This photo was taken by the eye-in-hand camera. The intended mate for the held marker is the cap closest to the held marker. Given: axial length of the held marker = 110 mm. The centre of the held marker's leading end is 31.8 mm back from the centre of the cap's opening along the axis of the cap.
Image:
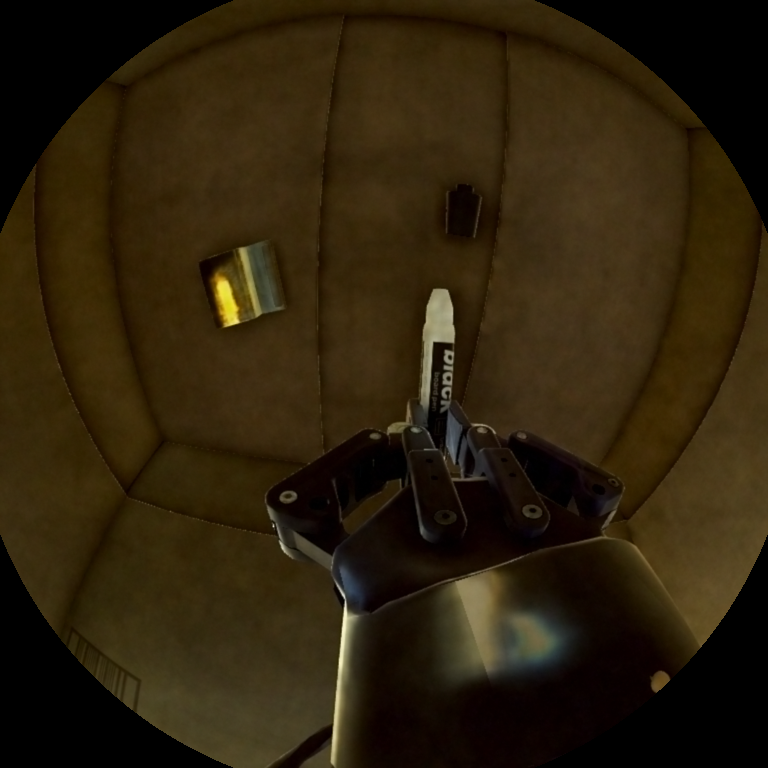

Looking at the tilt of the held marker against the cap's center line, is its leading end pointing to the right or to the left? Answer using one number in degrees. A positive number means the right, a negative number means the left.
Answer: -6
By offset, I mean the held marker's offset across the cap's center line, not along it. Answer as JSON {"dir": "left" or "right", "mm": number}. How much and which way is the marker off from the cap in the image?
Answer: {"dir": "left", "mm": 7.1}
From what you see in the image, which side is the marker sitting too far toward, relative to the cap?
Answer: The left
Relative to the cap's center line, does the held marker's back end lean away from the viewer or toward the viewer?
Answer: Toward
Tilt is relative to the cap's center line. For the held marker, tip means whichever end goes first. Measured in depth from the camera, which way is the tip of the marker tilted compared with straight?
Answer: Away from the camera
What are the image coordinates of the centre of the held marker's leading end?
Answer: (440, 290)
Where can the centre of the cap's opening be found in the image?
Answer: (460, 234)
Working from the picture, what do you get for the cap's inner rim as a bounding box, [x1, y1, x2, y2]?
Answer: [446, 232, 473, 237]
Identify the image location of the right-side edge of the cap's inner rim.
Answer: (474, 236)
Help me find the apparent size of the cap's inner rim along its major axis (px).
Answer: 28 px
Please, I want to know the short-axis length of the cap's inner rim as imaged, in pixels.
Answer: 1 px
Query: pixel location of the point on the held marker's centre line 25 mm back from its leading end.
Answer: (438, 335)
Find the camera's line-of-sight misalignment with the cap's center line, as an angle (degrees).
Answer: 88 degrees
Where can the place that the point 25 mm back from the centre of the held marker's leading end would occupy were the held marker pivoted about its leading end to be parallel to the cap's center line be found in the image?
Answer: (434, 332)
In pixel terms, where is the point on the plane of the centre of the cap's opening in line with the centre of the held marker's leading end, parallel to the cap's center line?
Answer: (446, 232)
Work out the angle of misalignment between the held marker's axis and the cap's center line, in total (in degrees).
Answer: 21 degrees
